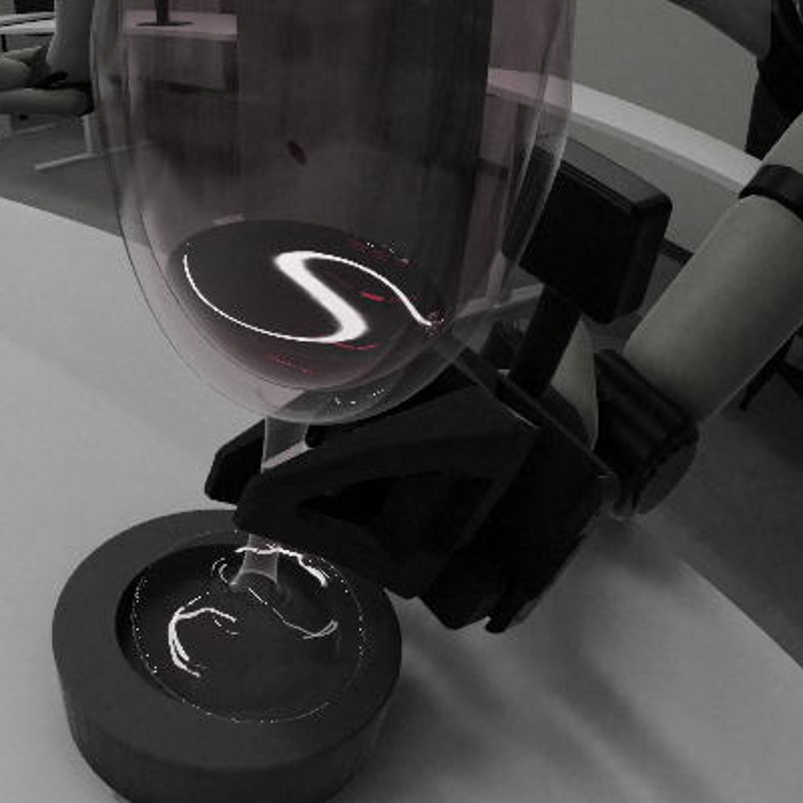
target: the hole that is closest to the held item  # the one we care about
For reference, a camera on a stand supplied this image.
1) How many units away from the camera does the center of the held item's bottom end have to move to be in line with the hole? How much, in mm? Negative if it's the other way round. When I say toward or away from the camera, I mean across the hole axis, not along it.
7.4
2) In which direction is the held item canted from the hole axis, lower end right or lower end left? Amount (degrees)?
left, 4°
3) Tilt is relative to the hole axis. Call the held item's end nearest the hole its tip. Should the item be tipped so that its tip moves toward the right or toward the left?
Its tip should move toward the right.
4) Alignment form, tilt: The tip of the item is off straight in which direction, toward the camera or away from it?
The tip is off straight by 6° away from the camera.
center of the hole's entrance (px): (228, 619)
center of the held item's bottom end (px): (248, 622)
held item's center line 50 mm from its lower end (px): (269, 512)
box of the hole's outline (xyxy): [114, 544, 339, 711]
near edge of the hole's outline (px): (219, 710)
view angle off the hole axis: 43°
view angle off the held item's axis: 37°
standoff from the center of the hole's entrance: 7.4 mm
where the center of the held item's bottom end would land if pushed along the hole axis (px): (247, 638)
